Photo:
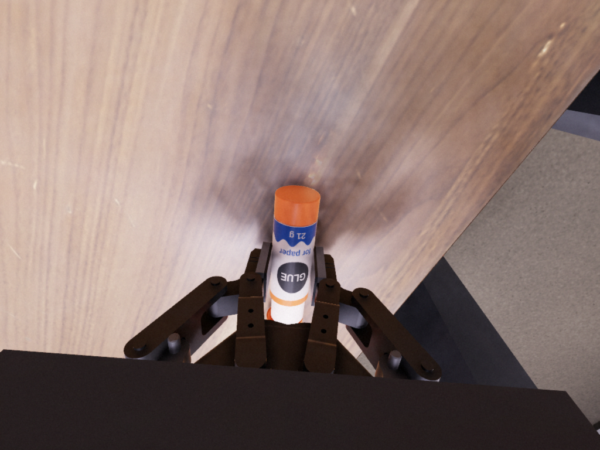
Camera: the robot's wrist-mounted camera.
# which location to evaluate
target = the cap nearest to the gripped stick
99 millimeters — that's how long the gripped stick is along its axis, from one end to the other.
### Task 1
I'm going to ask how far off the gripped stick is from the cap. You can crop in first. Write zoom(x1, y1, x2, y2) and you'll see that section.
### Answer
zoom(220, 200, 360, 340)
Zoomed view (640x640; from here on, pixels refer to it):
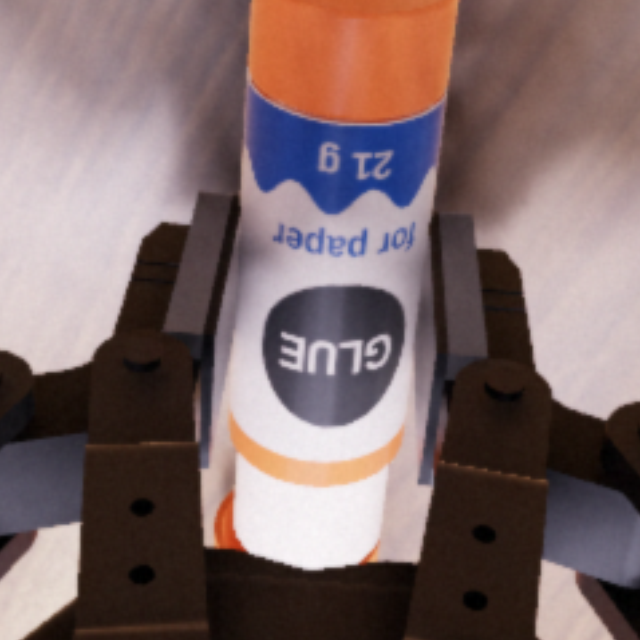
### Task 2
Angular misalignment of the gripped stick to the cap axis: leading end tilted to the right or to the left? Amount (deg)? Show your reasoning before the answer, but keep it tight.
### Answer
Leading end at (307, 519)
50 mm back along its center line: (329, 273)
If it were straight, that would be at (326, 269)
The difference has a component of 4.0 px to the right
At about 6.64 px/mm, that's 4.0 / 6.64 = 0.6 mm
Its rear end leans asin(0.6 / 50) = 1° that way, so its leading end points to the left
Answer: Left, 1°
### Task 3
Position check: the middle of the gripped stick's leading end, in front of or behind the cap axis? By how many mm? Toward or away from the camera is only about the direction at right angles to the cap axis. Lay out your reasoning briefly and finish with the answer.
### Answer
Leading end at (307, 519), cap at (297, 525)
Gap along the axis ≈ 1.6 mm
Pushed straight in, it lands at (306, 526)
Its miss has a component of 0.9 px toward the viewer
Scale that way ≈ 4.27 px/mm
Offset = 0.9 / 4.27 = 0.2 mm
Answer: In front, 0.2 mm
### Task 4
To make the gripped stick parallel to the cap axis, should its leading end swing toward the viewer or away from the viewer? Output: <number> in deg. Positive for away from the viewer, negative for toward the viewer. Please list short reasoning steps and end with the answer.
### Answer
If it were straight, the gripped stick would be seen about 47° from end-on
It's seen about 46° from end-on
Its rear end leans 47 - 46 = 1° toward the viewer, so its leading end points away from the viewer
Answer: -1
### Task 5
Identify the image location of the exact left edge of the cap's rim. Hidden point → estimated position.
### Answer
(221, 520)
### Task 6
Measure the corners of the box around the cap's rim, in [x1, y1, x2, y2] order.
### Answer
[222, 473, 371, 581]
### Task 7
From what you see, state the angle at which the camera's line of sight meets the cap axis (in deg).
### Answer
47°
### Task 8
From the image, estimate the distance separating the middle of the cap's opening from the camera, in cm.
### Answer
25.0 cm
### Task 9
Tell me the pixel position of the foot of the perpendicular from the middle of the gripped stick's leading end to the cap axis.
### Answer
(298, 518)
